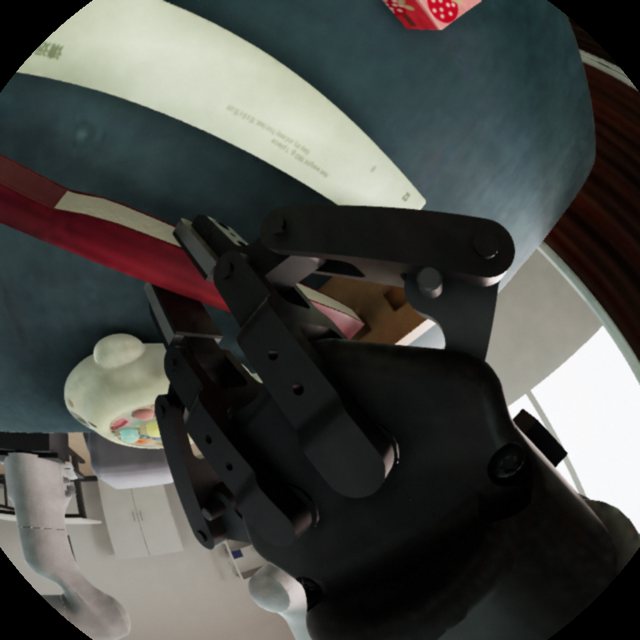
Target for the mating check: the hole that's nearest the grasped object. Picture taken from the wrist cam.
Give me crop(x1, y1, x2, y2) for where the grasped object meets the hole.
crop(290, 280, 390, 380)
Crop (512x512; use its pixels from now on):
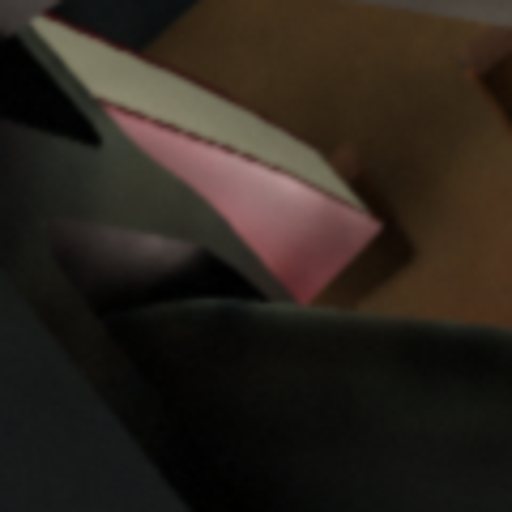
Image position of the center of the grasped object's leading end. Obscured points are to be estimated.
(276, 258)
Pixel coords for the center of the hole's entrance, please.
(294, 267)
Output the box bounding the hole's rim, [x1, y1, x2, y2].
[180, 141, 420, 393]
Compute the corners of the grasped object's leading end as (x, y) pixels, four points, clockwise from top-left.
(314, 144), (385, 227), (238, 373), (175, 286)
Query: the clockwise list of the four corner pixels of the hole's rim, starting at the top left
(180, 277), (348, 141), (420, 256), (240, 393)
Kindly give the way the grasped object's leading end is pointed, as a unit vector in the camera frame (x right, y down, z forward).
[0.55, 0.23, 0.80]
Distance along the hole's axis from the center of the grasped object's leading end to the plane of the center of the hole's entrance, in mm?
10 mm
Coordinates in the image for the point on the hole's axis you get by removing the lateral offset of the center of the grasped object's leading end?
(263, 253)
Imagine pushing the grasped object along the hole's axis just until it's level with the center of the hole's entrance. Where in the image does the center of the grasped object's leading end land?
(308, 272)
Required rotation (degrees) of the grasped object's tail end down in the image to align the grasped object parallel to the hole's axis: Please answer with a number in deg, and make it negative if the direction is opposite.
0
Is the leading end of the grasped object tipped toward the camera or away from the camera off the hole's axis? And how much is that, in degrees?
away, 2 deg
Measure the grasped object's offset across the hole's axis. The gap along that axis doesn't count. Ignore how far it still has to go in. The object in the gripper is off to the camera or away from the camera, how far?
To the camera, 3 mm.
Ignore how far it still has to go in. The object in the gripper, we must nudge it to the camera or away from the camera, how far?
Away from the camera, 3 mm.
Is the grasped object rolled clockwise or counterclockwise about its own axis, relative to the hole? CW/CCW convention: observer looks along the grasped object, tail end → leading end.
counterclockwise
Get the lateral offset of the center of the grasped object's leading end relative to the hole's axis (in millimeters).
3 mm
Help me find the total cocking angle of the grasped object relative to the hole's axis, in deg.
2 deg
